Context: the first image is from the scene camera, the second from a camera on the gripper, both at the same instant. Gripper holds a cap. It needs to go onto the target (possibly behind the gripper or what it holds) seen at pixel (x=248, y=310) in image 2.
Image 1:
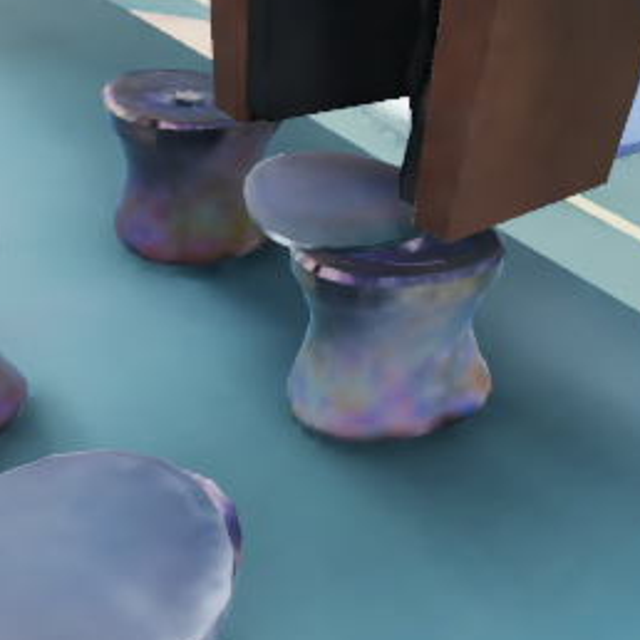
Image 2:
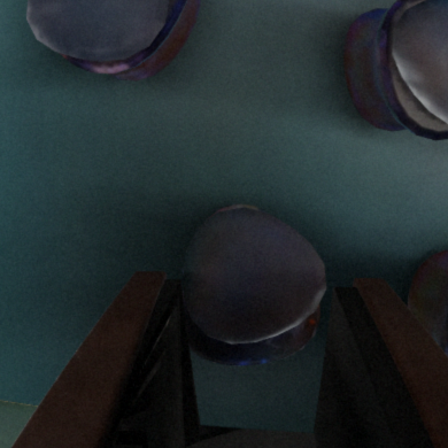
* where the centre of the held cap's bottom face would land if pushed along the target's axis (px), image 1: [342, 252]
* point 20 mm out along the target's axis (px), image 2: [259, 384]
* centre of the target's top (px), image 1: [396, 231]
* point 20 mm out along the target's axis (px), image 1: [408, 55]
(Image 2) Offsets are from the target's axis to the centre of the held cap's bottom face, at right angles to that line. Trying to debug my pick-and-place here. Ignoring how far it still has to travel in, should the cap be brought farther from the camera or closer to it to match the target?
Farther
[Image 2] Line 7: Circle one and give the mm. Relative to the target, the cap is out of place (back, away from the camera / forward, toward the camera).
Forward, toward the camera, 8 mm
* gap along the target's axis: 6 mm
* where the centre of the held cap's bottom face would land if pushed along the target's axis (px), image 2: [248, 264]
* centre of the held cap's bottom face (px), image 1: [344, 204]
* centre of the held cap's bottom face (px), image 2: [250, 278]
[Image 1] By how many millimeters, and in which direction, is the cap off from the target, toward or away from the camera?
6 mm toward the camera
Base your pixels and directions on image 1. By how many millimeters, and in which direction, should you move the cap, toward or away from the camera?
6 mm away from the camera
